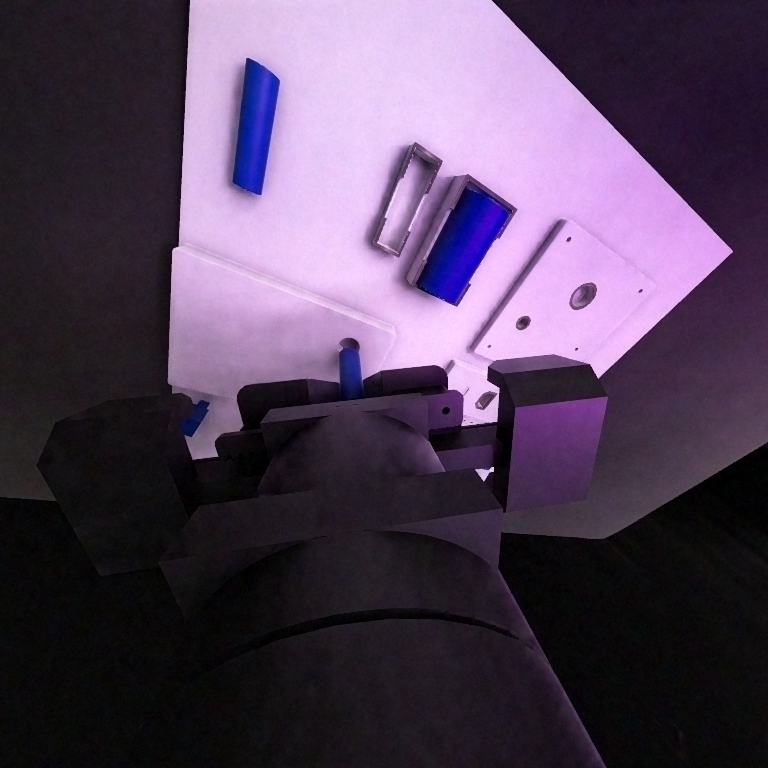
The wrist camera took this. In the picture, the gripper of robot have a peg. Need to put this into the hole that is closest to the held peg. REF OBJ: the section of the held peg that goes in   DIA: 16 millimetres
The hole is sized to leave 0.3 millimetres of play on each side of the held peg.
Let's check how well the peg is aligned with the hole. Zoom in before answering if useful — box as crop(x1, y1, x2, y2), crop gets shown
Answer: crop(280, 300, 380, 400)
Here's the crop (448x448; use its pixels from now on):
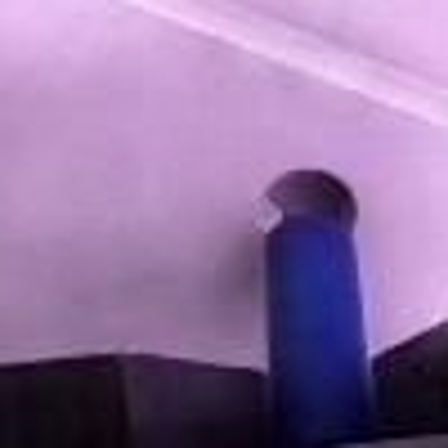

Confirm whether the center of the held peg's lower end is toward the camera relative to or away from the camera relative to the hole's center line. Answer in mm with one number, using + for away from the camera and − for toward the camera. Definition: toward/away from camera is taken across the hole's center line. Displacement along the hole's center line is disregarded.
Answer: 3

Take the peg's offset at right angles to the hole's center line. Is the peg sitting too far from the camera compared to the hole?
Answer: Yes

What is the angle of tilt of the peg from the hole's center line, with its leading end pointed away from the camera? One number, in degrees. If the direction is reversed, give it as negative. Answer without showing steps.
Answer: -12.0

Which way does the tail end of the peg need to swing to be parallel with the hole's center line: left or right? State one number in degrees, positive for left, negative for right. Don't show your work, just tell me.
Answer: 1.1
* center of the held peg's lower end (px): x=309, y=248
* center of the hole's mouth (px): x=308, y=213
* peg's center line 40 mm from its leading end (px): x=323, y=427
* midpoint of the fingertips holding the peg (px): x=330, y=390
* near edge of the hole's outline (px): x=306, y=169
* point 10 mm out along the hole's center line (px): x=309, y=241
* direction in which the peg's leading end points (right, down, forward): [-0.14, -0.74, 0.66]
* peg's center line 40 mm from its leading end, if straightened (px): x=316, y=386
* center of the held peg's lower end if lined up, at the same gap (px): x=309, y=235
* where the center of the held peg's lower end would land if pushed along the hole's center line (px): x=308, y=226
